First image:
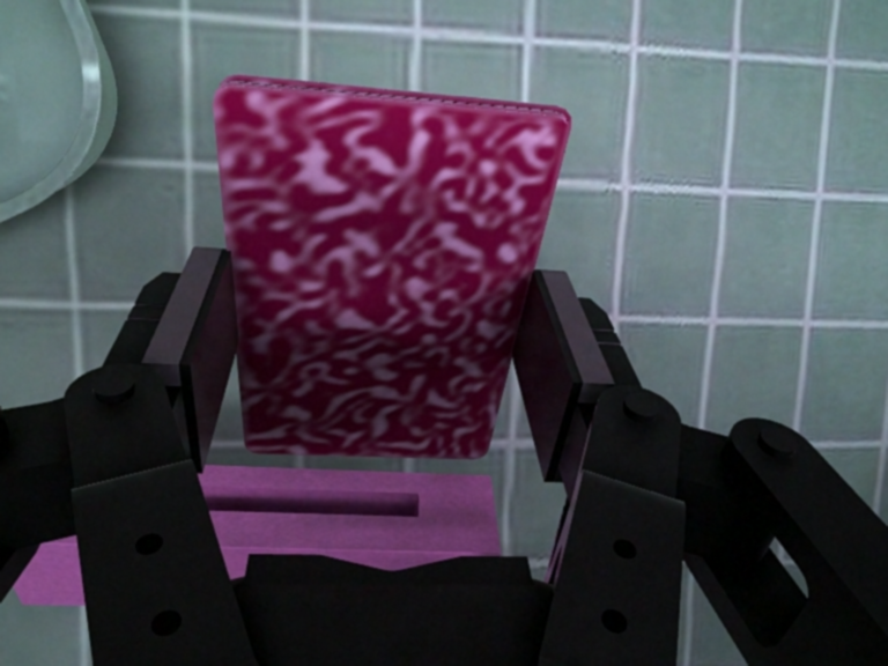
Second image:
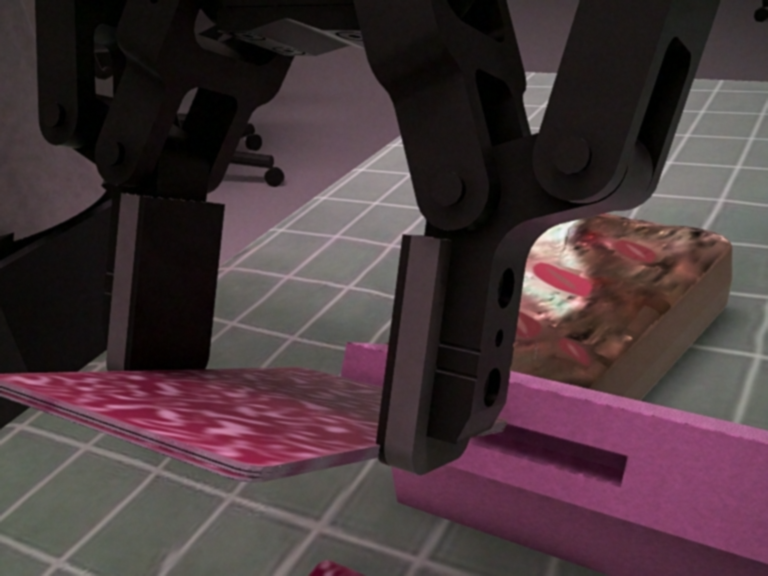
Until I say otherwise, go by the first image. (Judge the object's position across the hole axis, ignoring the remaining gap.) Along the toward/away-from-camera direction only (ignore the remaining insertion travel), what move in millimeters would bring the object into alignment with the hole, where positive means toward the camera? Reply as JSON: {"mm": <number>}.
{"mm": -8.6}
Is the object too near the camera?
Yes
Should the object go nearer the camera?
No
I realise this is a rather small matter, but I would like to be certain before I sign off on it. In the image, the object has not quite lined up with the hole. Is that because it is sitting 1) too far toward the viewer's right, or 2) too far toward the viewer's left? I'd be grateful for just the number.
1
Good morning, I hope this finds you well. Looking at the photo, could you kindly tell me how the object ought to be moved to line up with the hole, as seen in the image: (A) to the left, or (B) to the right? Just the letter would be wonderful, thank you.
A
